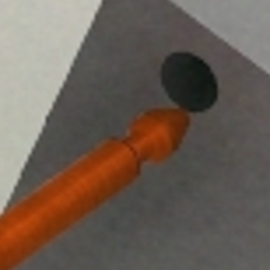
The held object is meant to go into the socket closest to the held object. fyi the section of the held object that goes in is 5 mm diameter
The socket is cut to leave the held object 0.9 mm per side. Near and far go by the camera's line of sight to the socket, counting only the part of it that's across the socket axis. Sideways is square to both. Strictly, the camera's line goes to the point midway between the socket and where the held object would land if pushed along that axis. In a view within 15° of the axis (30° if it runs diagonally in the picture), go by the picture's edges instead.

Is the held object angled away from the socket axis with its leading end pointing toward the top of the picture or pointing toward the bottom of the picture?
down
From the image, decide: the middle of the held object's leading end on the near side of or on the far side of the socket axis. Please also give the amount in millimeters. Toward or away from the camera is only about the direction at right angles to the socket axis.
far side, 2 mm
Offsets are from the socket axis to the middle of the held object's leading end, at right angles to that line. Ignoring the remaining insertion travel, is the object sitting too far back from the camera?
Yes.
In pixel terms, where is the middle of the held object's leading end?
(182, 116)
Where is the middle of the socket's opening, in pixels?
(189, 82)
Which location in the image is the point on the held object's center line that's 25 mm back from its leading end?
(42, 216)
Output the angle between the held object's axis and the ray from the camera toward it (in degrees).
42°
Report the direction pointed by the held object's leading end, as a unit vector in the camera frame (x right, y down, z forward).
[0.53, -0.39, 0.75]
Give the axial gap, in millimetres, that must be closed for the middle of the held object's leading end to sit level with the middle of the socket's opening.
2 mm
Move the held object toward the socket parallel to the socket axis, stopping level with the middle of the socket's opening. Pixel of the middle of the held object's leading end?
(190, 109)
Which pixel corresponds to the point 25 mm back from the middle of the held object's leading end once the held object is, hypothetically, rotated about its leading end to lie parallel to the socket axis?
(47, 223)
